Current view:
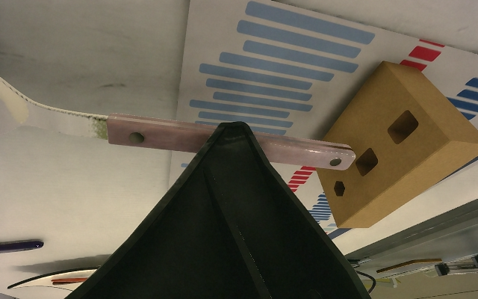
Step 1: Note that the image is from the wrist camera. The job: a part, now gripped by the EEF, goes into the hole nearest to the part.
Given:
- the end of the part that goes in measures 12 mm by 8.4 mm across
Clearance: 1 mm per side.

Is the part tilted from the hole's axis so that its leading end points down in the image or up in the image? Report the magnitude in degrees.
down, 2 degrees
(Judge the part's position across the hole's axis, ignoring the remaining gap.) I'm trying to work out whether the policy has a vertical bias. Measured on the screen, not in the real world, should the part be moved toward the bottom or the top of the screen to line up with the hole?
Bottom
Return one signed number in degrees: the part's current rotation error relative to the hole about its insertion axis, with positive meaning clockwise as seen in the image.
-8
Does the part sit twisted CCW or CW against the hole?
It sits twisted 8° CCW.
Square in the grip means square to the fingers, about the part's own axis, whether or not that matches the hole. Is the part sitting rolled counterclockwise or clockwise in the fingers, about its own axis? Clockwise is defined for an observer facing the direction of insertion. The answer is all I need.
counterclockwise
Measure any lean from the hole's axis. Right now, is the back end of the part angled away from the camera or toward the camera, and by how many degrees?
Away from the camera, 2 degrees
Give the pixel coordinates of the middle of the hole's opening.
(366, 162)
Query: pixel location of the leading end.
(351, 158)
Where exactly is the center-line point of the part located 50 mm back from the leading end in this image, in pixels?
(258, 146)
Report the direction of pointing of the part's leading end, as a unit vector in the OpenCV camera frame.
[0.97, 0.12, 0.23]
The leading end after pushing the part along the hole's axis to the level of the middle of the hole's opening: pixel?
(368, 160)
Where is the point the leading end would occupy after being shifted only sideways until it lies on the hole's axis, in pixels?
(349, 160)
